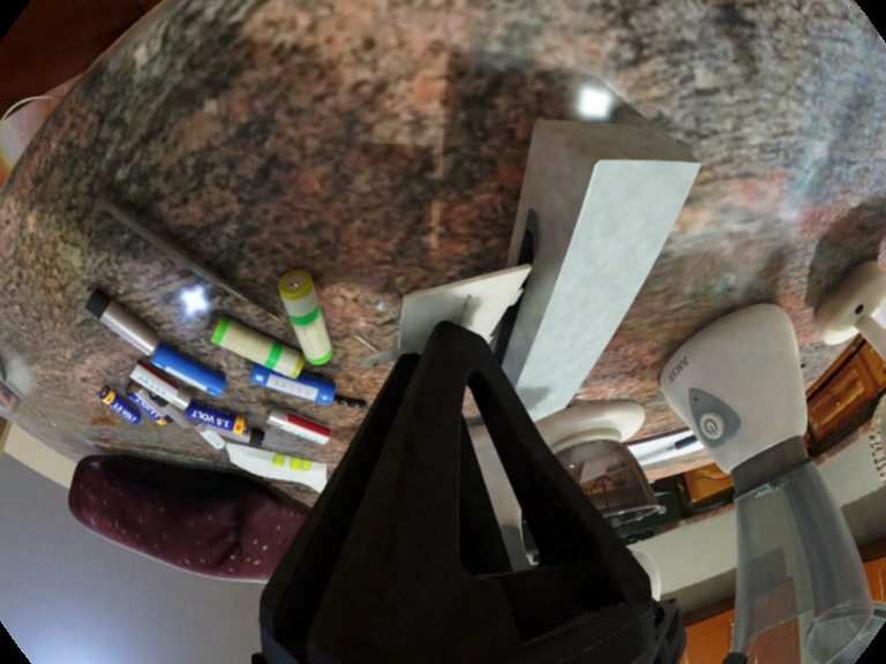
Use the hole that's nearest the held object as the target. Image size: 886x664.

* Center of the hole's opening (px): (510, 315)
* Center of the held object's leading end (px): (502, 320)
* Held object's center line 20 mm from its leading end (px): (442, 339)
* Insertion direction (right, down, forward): [0.92, -0.27, 0.28]
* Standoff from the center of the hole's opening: 1 mm
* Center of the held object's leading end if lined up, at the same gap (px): (505, 317)
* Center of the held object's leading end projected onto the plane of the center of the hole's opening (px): (507, 319)
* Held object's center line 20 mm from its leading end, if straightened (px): (441, 339)

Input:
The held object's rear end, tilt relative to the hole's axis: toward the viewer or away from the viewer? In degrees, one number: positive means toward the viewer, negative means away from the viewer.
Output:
1

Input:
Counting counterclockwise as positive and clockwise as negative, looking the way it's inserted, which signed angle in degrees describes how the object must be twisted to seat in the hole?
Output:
14°

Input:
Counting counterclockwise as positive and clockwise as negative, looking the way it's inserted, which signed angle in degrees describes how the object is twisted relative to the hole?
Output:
-14°

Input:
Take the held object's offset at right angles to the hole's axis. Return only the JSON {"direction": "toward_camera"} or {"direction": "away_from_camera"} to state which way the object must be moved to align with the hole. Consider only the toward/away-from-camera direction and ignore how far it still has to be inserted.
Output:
{"direction": "toward_camera"}

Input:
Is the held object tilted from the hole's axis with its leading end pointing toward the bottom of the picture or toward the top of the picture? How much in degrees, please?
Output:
0 deg

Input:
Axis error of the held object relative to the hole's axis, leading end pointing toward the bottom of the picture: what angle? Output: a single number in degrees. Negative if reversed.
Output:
0
